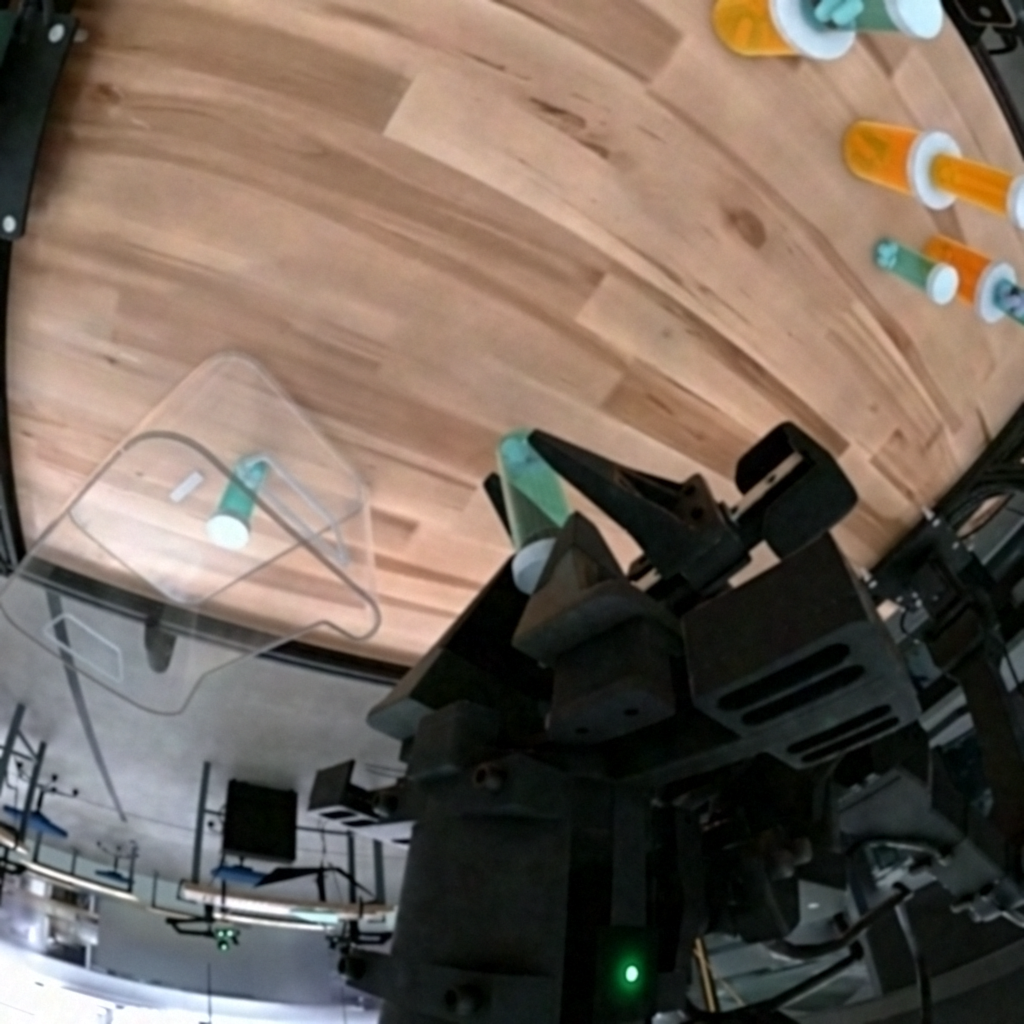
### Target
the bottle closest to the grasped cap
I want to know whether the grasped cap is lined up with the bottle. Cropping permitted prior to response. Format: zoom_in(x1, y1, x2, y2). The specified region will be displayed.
zoom_in(490, 470, 630, 610)
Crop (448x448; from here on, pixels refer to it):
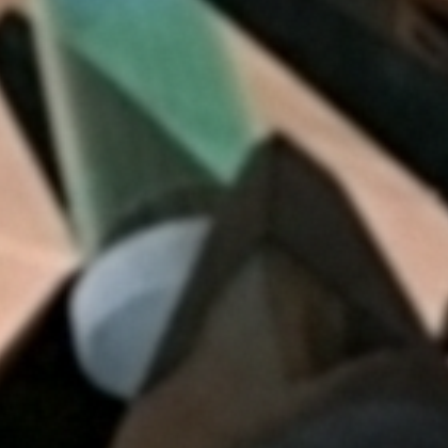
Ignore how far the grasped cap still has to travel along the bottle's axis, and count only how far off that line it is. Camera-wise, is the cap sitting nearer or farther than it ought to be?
farther
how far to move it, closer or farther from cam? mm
closer, 2.5 mm
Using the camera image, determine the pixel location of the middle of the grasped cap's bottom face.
[196, 290]
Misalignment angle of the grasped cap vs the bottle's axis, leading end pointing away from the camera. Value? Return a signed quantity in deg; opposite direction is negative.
-8
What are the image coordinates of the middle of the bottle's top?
[191, 256]
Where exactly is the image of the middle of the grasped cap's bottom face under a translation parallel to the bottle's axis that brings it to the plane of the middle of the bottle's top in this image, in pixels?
[191, 273]
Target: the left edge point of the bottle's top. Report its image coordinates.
[87, 284]
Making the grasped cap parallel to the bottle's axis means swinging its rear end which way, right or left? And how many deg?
right, 4 degrees
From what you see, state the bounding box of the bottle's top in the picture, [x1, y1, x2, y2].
[86, 178, 295, 328]
